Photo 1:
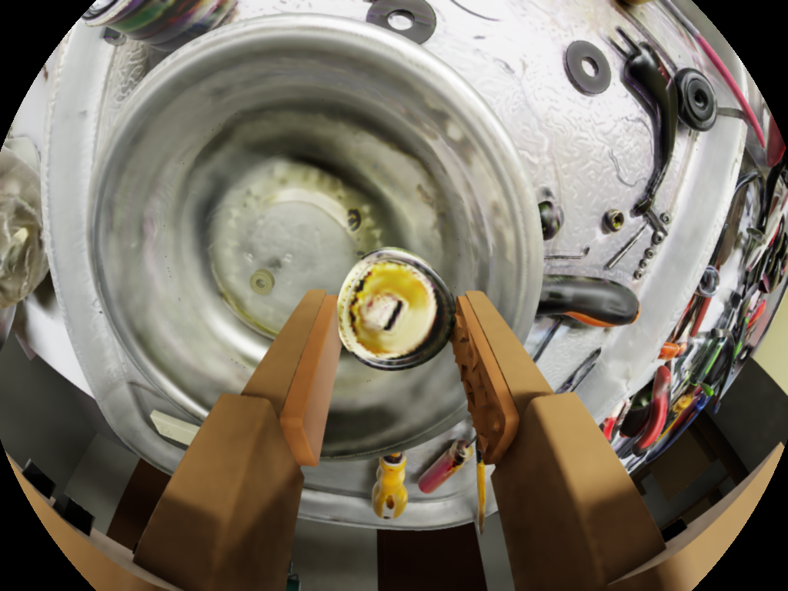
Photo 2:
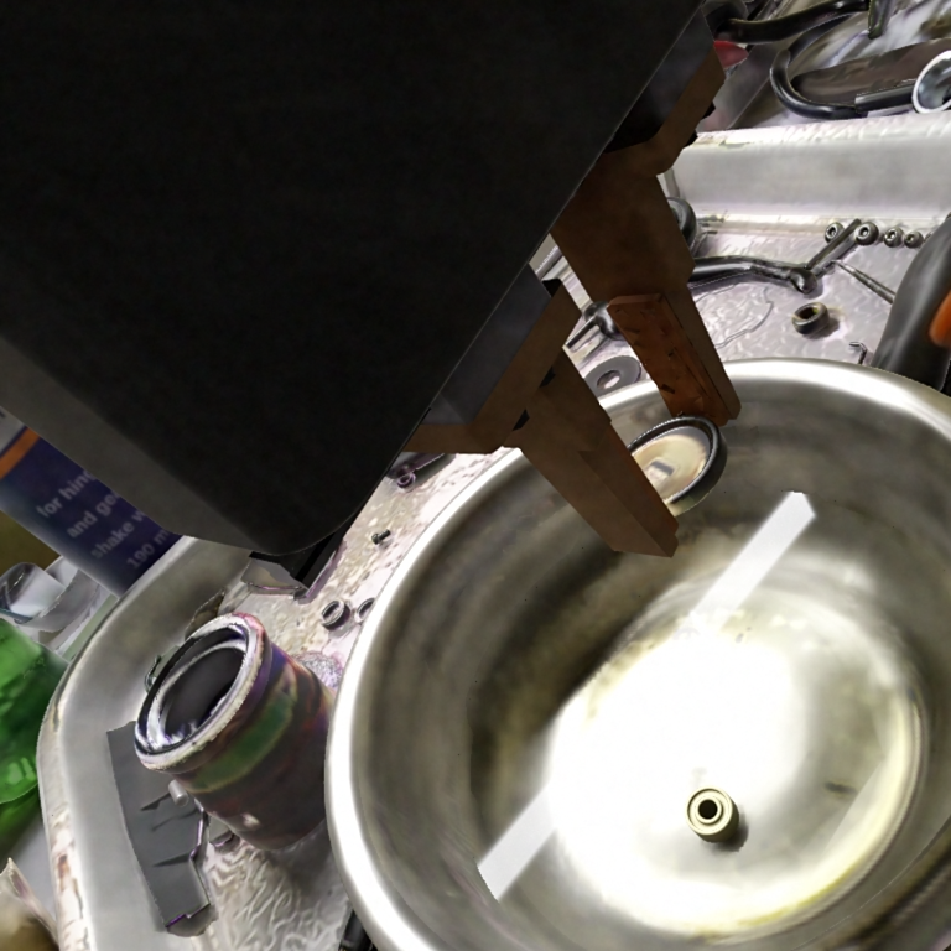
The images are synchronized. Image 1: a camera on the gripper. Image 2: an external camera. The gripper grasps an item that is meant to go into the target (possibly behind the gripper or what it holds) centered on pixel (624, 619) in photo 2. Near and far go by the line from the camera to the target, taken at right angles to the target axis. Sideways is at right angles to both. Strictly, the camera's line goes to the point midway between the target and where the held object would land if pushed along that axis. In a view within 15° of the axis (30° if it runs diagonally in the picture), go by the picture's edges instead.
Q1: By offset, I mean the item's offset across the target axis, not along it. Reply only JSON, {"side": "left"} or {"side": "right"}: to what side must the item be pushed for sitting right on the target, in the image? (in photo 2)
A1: {"side": "left"}
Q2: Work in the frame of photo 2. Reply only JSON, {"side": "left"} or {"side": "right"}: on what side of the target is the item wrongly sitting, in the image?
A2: {"side": "right"}
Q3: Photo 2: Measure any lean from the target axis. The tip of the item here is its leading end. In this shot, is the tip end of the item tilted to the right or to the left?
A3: It's tilted to the right.
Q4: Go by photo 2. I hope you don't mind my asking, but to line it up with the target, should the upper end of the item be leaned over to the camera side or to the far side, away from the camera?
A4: Camera side
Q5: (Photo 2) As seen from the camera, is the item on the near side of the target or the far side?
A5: far
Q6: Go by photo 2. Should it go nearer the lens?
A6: Yes
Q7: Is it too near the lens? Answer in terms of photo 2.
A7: No
